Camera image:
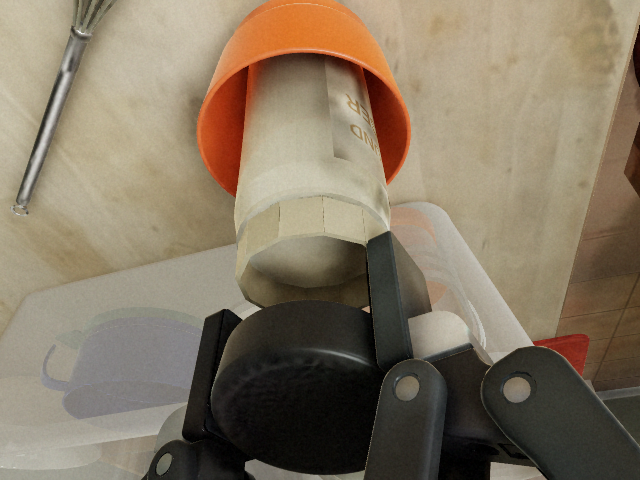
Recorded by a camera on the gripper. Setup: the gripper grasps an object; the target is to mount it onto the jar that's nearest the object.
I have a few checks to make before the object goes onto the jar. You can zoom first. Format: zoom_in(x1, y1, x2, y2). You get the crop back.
zoom_in(100, 110, 470, 480)
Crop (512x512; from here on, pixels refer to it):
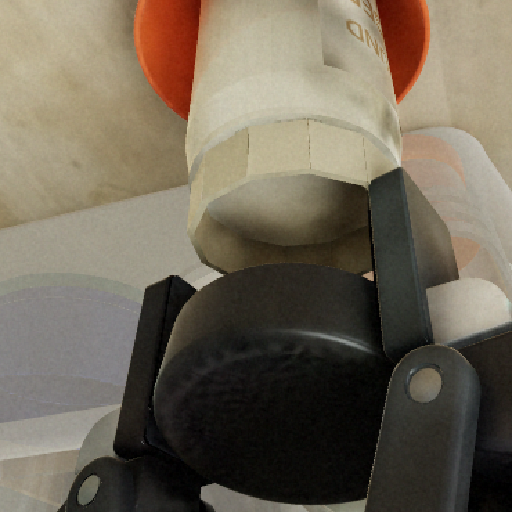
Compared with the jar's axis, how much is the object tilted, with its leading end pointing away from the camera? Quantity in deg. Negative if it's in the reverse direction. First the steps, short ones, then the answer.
If it were straight, the object would be seen about 66° from end-on
It's seen about 51° from end-on
Its back end leans 66 - 51 = 15° towards the camera, so its leading end points away from the camera
Answer: 15
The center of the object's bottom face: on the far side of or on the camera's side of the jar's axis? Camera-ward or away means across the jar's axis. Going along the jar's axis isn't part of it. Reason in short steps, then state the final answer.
Leading end at (301, 357), jar at (296, 237)
Gap along the axis ≈ 22.5 mm
Pushed straight on, it lands at (298, 254)
Its miss has a component of 16.8 px away from the camera
Scale that way ≈ 2.7 px/mm
Offset = 16.8 / 2.7 = 6.2 mm
Answer: far side
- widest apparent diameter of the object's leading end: 264 px
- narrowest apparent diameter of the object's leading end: 171 px
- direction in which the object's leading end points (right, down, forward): [0.07, -0.59, 0.80]
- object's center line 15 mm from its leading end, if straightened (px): (304, 440)
